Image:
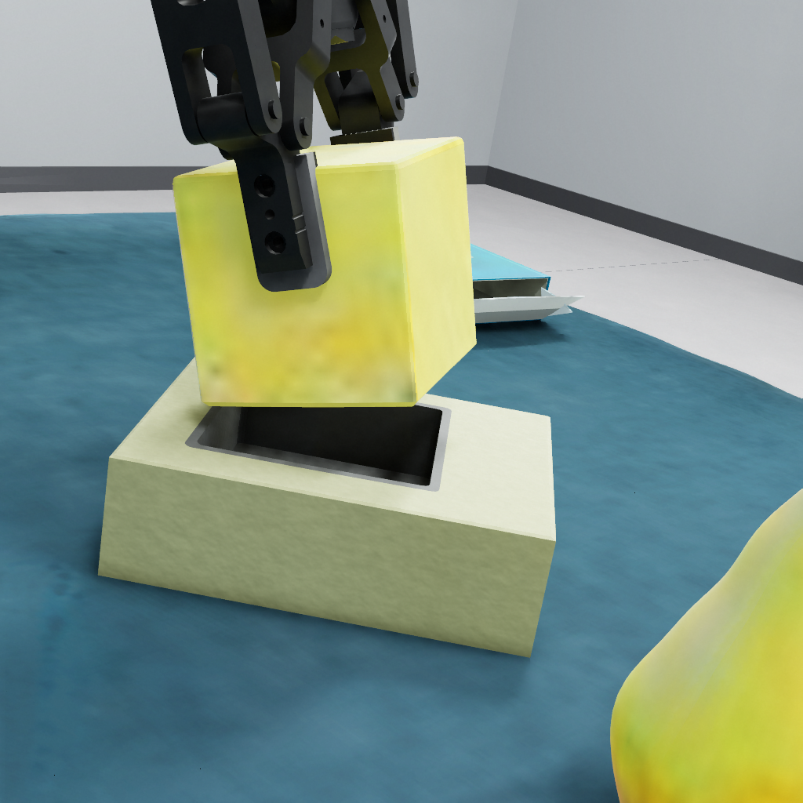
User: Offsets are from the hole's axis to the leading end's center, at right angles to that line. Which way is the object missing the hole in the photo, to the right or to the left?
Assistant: It's missing it to the right.
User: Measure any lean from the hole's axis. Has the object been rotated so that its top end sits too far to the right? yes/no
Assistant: no
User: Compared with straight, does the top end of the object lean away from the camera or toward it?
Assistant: away
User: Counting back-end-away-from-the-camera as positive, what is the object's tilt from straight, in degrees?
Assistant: 3.4 degrees
